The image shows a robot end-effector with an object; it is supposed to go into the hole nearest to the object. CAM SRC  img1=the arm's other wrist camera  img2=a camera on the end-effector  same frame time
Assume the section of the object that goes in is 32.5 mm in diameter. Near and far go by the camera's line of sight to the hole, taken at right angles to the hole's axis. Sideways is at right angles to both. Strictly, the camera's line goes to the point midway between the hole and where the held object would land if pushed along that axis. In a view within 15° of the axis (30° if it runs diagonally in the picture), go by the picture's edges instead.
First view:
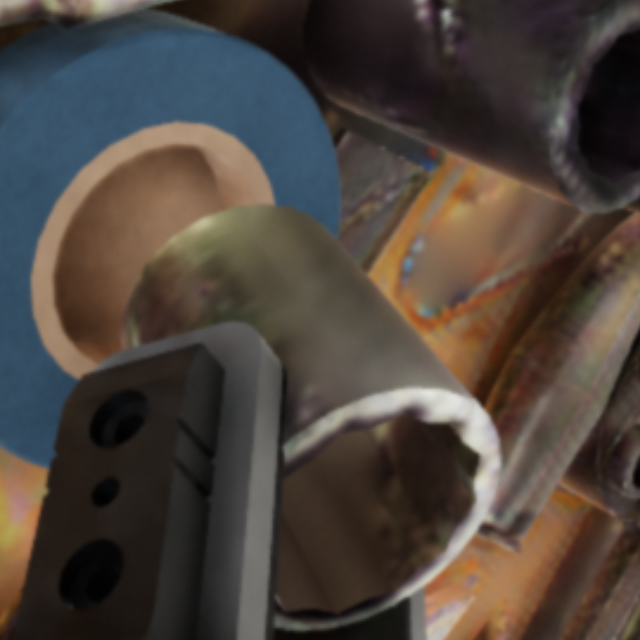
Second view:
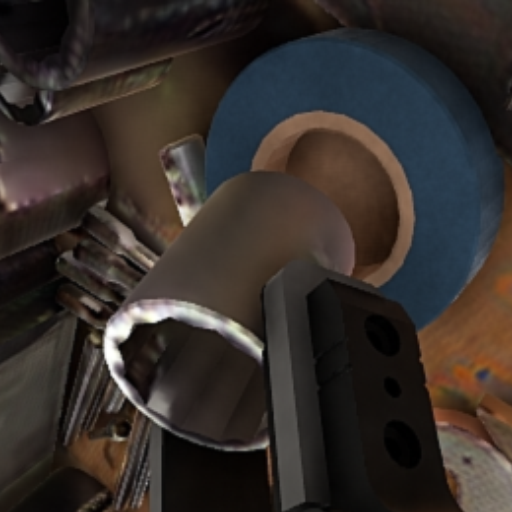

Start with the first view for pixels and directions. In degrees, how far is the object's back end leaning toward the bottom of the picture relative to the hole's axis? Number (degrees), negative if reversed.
17
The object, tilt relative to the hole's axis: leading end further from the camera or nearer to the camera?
Further
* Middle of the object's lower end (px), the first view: [236, 307]
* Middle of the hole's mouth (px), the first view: [162, 259]
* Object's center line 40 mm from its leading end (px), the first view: [367, 516]
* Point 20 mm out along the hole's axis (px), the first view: [242, 310]
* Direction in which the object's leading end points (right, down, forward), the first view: [-0.42, -0.47, 0.78]
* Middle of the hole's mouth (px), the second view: [325, 210]
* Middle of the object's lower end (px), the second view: [277, 244]
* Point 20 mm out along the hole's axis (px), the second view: [276, 242]
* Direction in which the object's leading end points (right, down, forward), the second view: [0.34, -0.70, 0.63]
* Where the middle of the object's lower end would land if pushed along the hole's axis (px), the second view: [324, 212]
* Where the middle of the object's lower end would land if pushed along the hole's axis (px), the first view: [159, 258]
